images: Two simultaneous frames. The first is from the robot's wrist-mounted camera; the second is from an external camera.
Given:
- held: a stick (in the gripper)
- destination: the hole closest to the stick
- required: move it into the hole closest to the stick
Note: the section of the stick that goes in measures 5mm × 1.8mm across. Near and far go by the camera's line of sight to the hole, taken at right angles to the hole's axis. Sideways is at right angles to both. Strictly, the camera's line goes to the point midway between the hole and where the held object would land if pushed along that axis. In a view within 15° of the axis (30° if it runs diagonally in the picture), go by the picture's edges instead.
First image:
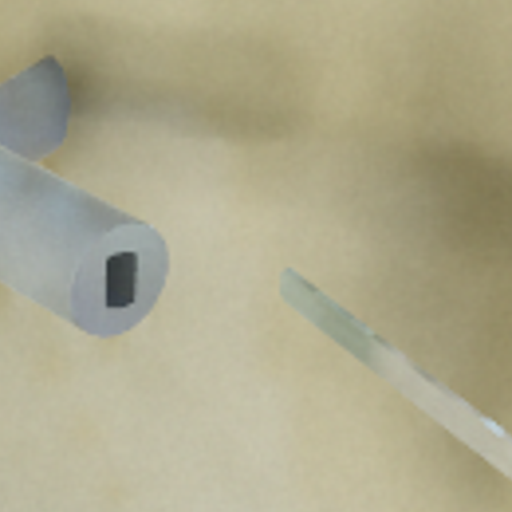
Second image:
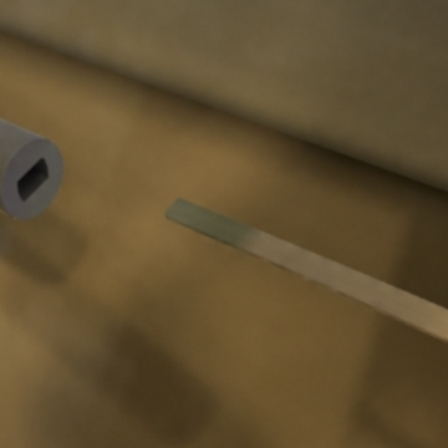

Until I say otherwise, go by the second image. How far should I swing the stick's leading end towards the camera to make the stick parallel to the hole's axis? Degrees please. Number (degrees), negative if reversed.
7
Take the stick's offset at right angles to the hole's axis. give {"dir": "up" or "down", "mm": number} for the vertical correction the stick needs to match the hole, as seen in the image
{"dir": "down", "mm": 5.8}
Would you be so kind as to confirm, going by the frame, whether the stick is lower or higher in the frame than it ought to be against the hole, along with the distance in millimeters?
Higher, 5.8 mm
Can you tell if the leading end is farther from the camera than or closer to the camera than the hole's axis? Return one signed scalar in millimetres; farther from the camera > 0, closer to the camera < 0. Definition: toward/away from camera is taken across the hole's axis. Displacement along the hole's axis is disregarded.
8.0
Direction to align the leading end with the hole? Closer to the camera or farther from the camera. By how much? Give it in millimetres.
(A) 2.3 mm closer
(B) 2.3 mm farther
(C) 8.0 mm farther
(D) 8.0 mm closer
D
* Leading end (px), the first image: (284, 282)
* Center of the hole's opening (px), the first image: (121, 280)
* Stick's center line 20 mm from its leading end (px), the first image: (386, 359)
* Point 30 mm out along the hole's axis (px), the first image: (276, 368)
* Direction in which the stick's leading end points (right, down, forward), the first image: [-0.66, -0.41, 0.63]
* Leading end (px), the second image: (171, 207)
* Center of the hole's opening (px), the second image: (33, 179)
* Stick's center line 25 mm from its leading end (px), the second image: (273, 254)
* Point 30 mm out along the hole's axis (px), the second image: (151, 234)
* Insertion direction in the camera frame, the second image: [-0.74, -0.36, 0.57]
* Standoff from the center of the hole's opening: 26.3 mm
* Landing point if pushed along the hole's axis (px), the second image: (70, 163)
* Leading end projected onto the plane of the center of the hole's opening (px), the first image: (147, 210)
